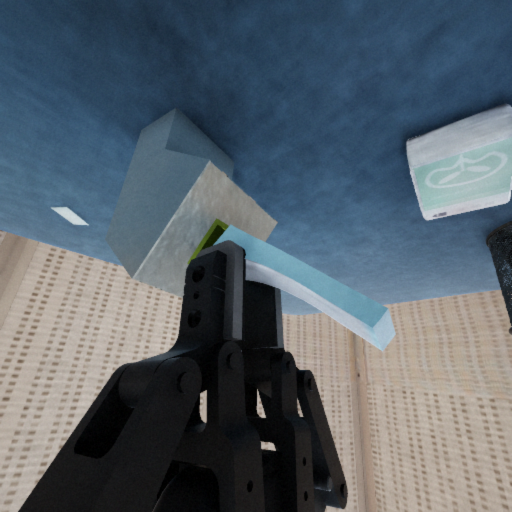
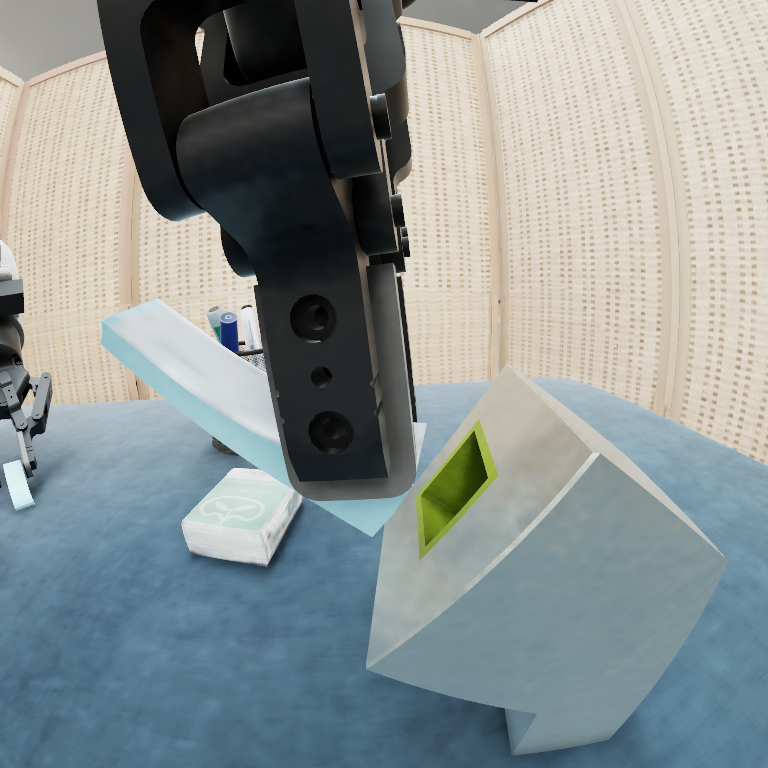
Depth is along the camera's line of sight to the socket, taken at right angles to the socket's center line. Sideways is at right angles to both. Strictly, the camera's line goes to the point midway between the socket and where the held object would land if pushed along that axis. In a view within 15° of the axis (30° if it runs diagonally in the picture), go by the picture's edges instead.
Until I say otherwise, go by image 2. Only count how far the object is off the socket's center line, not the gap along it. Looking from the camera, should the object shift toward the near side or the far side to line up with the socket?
Far side

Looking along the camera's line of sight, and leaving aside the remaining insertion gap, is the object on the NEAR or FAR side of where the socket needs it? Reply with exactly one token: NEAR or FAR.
NEAR

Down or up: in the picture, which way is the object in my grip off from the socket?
down

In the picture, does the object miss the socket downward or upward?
It misses downward in the picture.

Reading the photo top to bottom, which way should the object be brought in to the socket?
Toward the top
